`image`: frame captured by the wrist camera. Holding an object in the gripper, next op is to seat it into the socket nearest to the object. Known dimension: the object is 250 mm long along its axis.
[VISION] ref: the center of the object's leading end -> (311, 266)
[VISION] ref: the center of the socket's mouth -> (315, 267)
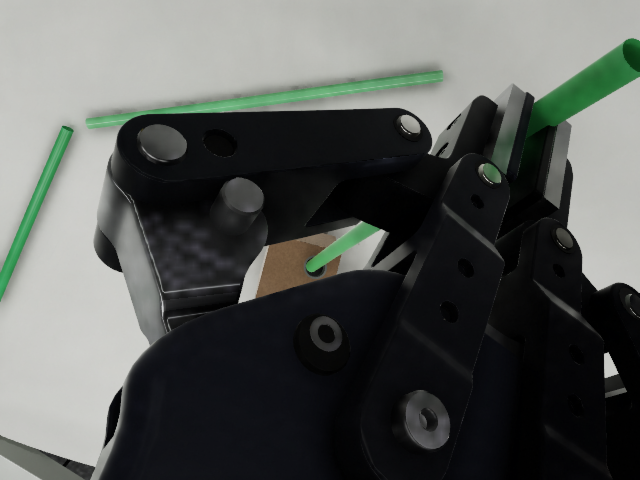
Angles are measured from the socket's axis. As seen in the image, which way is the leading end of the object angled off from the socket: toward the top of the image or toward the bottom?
bottom

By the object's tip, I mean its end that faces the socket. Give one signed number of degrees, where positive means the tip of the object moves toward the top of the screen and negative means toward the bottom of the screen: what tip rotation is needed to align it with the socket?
12

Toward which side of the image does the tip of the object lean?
Left

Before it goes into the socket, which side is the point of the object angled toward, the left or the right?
It's angled toward the left.

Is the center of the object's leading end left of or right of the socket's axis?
left
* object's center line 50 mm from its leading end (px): (334, 251)
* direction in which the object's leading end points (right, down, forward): [-0.28, 0.22, 0.93]

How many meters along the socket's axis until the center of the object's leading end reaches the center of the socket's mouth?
Can't tell exactly when looking along the axis: probably 0.0000 to 0.0080 m. A side view would settle it.
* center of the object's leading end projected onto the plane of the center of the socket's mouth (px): (311, 266)
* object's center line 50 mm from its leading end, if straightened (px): (320, 269)
